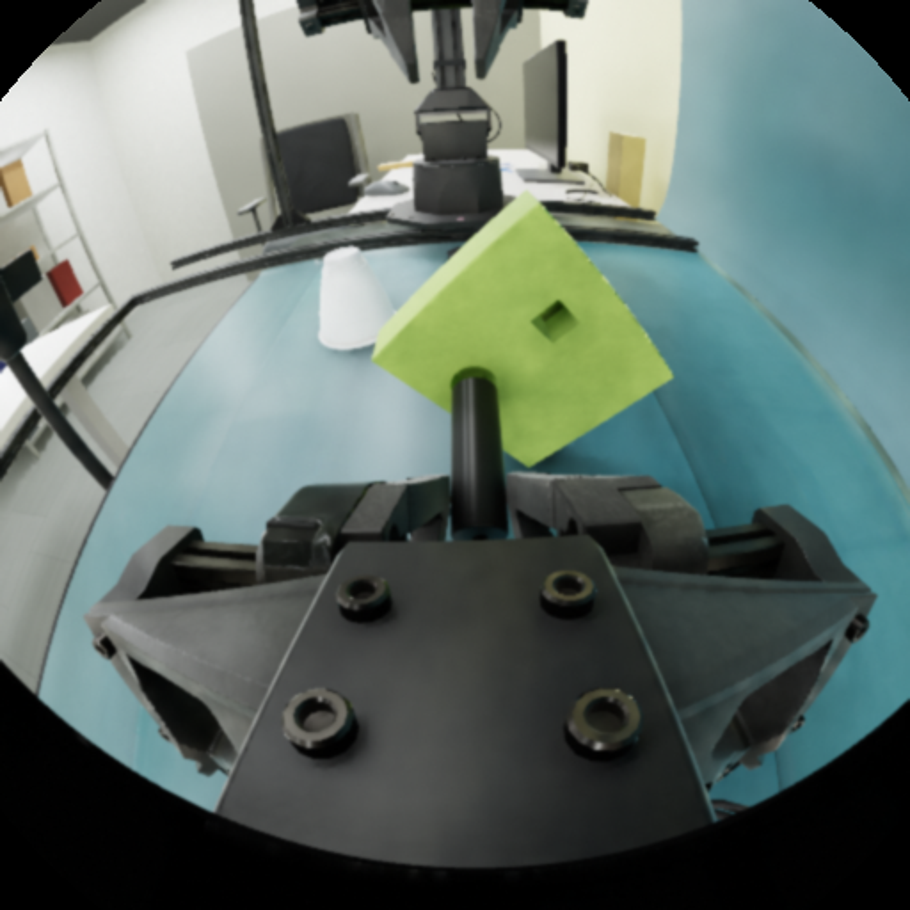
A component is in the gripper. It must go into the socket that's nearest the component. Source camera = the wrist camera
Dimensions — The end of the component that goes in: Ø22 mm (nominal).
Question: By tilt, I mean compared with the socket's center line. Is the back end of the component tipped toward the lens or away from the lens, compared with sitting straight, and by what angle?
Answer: Away from the lens, 8°
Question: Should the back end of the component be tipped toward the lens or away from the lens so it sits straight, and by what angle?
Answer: Toward the lens, 8°
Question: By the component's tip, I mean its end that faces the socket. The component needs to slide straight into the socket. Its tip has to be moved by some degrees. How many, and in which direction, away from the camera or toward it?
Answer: 8 degrees, away from the camera.
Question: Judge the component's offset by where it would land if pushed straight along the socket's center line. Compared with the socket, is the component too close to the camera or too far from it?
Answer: Too close
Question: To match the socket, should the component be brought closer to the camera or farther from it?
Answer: Farther
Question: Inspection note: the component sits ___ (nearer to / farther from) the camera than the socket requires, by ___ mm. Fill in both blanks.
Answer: Nearer to, 2.3 mm
